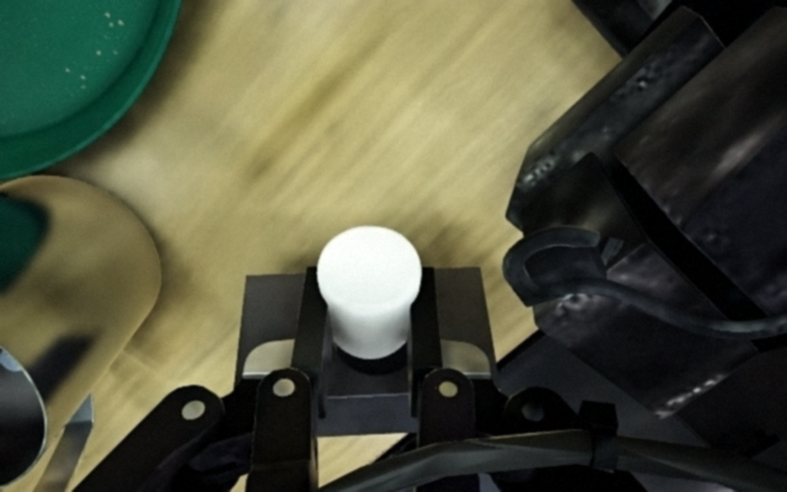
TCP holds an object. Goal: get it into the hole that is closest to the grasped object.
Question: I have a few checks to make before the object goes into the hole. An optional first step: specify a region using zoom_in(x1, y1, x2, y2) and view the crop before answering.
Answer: zoom_in(300, 240, 500, 440)
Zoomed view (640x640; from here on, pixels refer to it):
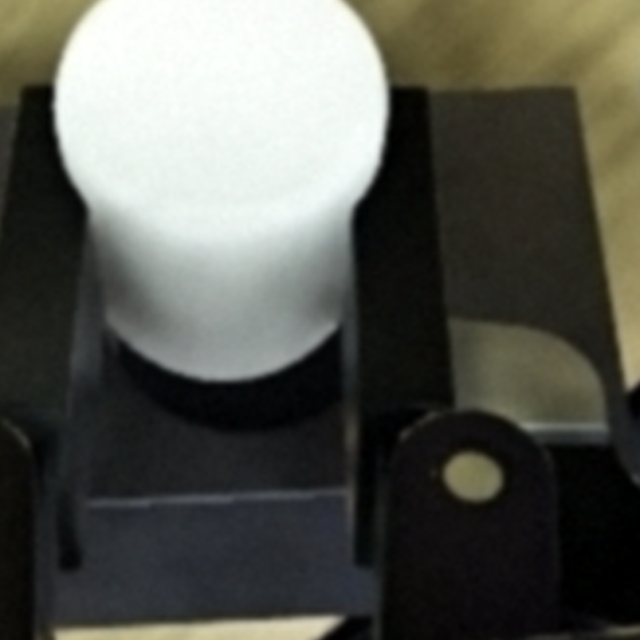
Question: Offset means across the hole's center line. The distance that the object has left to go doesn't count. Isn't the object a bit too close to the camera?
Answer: Yes
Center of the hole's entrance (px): [247, 294]
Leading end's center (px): [225, 259]
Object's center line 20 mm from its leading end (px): [222, 155]
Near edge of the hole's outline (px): [251, 433]
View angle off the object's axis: 27.0 deg
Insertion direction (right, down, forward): [-0.02, 0.57, 0.82]
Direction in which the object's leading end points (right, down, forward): [-0.02, 0.57, 0.82]
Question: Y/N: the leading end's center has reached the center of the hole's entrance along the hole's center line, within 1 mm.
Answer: No
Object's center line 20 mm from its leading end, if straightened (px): [221, 155]
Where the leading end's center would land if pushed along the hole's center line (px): [227, 310]
